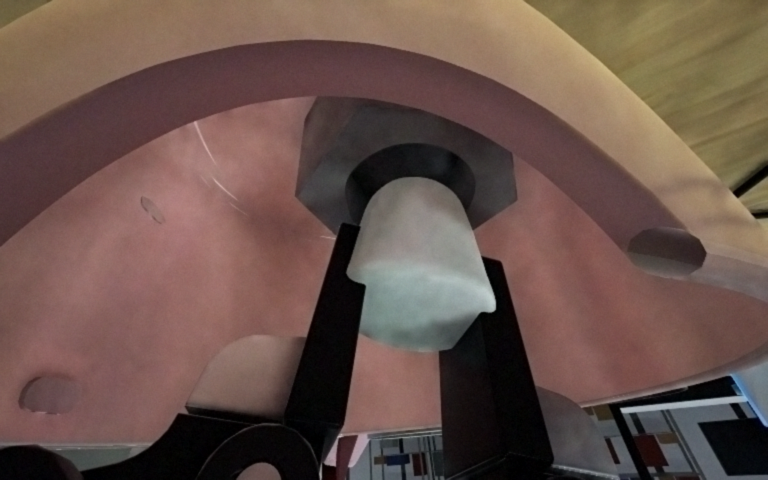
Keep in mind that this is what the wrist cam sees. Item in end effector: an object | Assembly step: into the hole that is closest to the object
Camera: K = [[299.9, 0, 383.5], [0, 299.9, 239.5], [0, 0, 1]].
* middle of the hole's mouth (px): (411,199)
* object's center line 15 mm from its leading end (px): (414,264)
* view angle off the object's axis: 37°
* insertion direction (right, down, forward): [-0.07, -0.82, 0.57]
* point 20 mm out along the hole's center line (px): (423,266)
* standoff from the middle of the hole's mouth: 5.4 mm
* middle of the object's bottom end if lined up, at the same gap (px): (414,215)
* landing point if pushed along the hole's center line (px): (412,207)
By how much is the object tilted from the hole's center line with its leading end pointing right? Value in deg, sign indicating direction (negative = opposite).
6
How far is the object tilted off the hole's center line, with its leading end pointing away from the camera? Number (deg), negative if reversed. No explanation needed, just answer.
16
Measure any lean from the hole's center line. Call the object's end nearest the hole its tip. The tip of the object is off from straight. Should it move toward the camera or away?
toward
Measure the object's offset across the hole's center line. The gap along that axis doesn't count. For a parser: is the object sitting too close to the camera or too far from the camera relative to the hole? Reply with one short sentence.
It is too far from the camera.
